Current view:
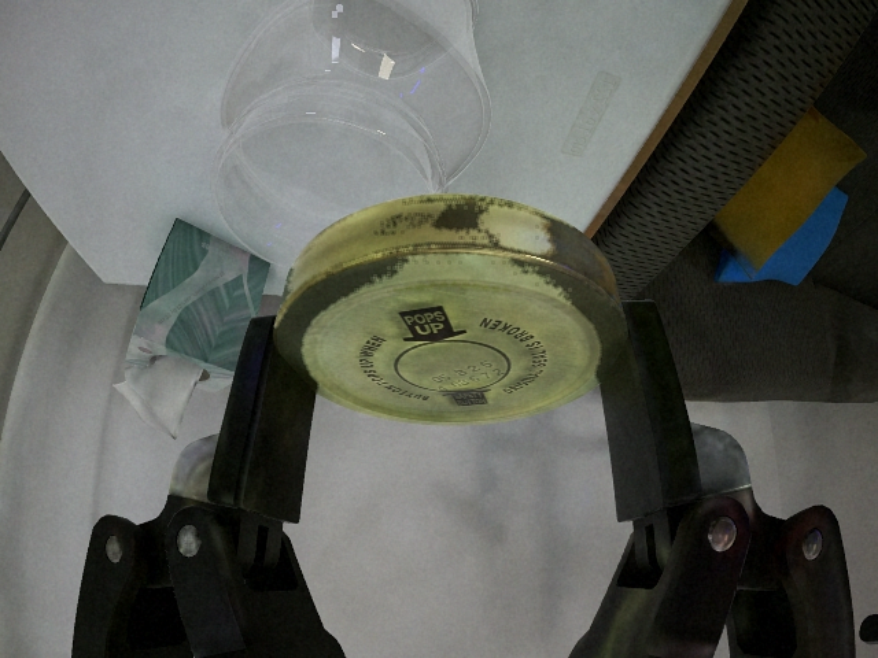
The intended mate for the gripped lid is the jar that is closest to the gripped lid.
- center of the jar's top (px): (321, 214)
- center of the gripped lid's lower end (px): (450, 323)
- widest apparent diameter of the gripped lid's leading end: 330 px
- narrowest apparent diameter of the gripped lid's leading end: 197 px
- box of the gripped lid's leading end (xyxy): [286, 191, 616, 389]
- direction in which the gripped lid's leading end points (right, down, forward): [0.02, -0.85, 0.53]
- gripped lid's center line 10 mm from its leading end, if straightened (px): (450, 370)
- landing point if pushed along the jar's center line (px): (451, 212)

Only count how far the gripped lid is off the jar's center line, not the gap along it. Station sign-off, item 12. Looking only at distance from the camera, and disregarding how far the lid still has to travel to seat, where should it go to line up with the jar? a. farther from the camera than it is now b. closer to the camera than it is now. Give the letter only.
a

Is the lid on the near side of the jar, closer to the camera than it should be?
Yes

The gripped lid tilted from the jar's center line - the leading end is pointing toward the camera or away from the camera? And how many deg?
6° away
